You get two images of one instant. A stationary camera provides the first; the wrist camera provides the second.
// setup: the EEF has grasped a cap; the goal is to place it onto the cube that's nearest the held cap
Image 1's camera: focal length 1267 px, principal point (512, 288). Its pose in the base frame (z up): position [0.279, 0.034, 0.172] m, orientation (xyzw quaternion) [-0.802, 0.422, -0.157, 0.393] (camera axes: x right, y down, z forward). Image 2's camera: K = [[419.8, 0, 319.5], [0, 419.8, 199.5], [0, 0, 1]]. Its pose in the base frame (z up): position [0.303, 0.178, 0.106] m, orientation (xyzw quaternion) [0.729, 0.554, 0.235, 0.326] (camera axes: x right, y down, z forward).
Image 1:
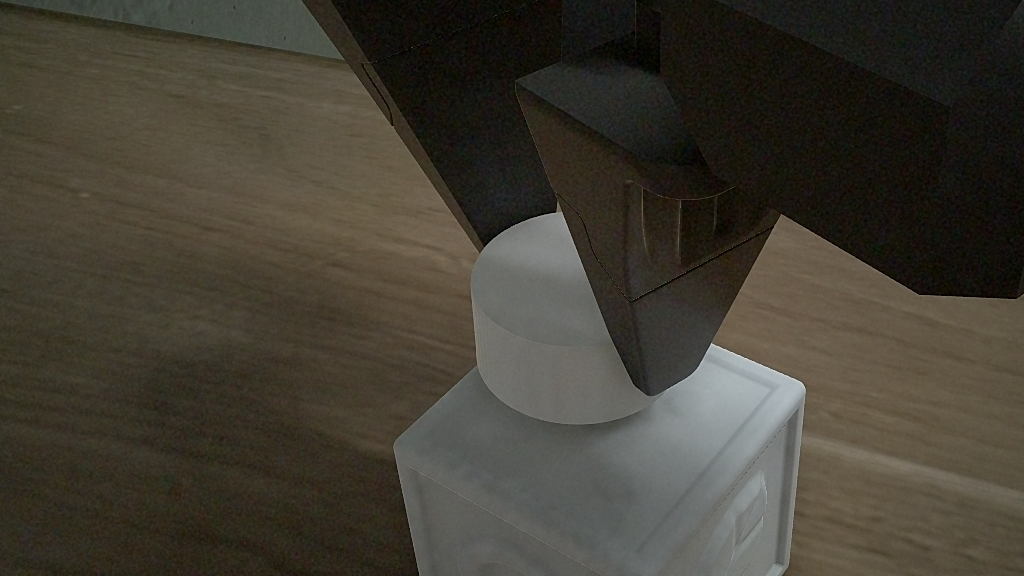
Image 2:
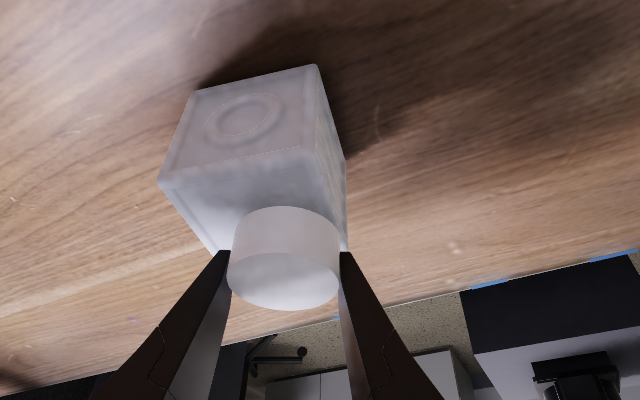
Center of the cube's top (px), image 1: (600, 412)
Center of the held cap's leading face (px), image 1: (579, 350)
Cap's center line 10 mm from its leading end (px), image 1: (578, 308)
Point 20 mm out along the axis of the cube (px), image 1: (596, 327)
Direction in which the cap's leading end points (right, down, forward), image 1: [0.05, 0.76, 0.64]
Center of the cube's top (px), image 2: (259, 220)
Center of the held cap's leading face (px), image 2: (287, 239)
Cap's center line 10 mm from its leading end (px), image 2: (285, 264)
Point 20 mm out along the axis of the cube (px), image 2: (252, 268)
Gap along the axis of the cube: 5 mm
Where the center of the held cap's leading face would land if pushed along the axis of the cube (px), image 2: (288, 227)
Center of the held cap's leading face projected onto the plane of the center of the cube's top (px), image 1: (580, 372)
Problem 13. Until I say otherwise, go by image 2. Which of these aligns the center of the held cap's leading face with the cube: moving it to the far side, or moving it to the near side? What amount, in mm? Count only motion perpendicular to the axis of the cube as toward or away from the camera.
2 mm to the near side
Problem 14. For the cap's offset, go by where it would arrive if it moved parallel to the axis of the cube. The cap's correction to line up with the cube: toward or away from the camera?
Toward
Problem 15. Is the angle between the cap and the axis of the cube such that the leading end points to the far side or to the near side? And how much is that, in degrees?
1° to the near side
